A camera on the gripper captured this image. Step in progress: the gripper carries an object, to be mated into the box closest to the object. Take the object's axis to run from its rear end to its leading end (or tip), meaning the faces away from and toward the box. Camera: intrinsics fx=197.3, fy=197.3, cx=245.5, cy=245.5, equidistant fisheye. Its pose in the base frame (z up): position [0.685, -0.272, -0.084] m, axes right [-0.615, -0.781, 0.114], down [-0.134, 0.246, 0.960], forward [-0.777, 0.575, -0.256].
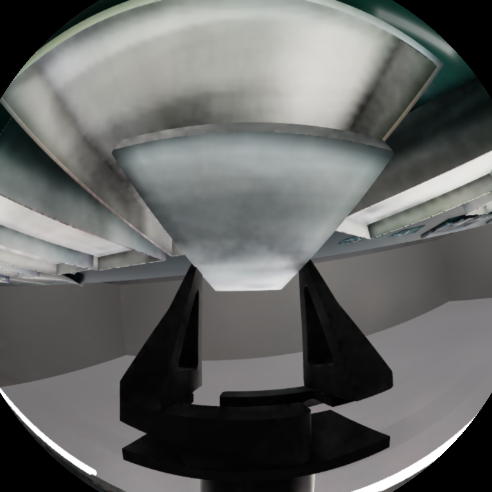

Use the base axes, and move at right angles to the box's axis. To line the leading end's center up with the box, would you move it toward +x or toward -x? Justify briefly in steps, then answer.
Move to the right ≈ -9.2 mm, along [-0.62, -0.79, 0.00]
Move further from the camera ≈ -16.4 mm, along [-0.79, 0.62, 0.00]
x: -9.2 × -0.62 + -16.4 × -0.79 = 18.7 mm
So: +x
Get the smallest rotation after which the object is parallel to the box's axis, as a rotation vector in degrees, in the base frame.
[-1, -9, 0]
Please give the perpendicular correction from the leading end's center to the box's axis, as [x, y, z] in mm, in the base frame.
[18.6, -2.8, 0.0]
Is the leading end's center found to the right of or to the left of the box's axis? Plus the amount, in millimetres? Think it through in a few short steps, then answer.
Leading end at [250, 257], box at [227, 207]
Gap along the axis ≈ 22.8 mm
Pushed straight in, it lands at [245, 218]
Its miss has a component of 17.4 px to the right
Scale that way ≈ 1.89 px/mm
Offset = 17.4 / 1.89 = 9.2 mm
So: Right, 9.2 mm
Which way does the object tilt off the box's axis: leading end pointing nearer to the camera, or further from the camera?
Further
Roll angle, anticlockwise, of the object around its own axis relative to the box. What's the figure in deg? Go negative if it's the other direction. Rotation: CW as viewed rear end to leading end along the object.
+3
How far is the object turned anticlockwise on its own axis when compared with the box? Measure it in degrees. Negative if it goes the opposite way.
+3
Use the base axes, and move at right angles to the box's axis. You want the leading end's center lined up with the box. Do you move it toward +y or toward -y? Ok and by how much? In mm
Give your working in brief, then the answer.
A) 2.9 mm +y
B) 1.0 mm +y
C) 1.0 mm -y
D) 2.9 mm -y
Move to the right ≈ -9.2 mm, along [-0.62, -0.79, 0.00]
Move further from the camera ≈ -16.4 mm, along [-0.79, 0.62, 0.00]
y: -9.2 × -0.79 + -16.4 × 0.62 = -2.9 mm
So: D
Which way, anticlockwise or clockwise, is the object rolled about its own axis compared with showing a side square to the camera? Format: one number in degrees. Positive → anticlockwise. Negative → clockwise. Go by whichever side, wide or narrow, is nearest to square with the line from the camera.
-2
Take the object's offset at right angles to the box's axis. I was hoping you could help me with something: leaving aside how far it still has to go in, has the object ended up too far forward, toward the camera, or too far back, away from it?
back
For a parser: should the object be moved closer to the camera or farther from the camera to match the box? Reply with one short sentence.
It should be moved closer to the camera.
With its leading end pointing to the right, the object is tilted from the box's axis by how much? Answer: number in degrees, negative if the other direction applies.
+5
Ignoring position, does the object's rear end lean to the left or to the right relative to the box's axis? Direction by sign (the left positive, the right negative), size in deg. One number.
+5
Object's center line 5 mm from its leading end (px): [251, 266]
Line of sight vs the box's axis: 64 degrees
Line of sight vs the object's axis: 71 degrees
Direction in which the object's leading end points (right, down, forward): [-0.02, -0.92, 0.38]
